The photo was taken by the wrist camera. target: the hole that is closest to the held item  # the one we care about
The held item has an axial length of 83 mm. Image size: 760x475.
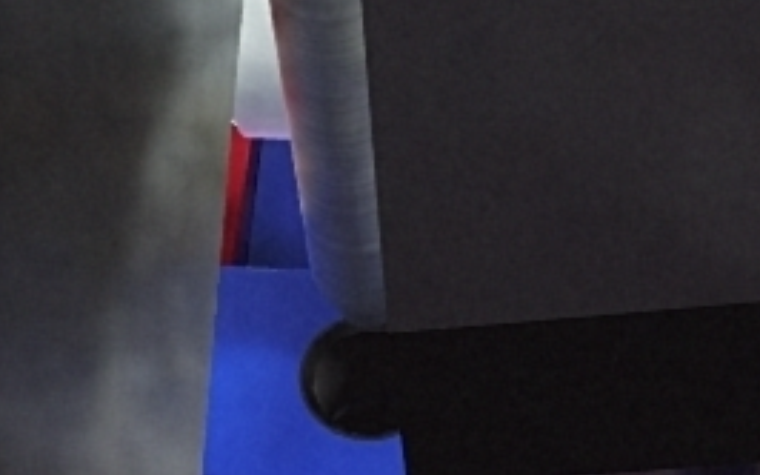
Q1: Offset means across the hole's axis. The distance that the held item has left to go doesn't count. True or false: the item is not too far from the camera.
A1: False

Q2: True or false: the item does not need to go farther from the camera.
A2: True

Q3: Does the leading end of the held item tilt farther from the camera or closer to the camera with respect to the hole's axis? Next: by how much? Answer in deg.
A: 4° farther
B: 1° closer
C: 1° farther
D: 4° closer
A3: A

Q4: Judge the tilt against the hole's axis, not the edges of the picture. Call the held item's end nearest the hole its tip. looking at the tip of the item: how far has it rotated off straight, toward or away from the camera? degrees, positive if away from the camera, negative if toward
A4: +4°
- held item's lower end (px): x=368, y=300
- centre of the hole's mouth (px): x=370, y=376
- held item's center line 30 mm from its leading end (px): x=336, y=41
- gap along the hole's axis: 2.7 mm
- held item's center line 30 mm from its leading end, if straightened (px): x=335, y=15
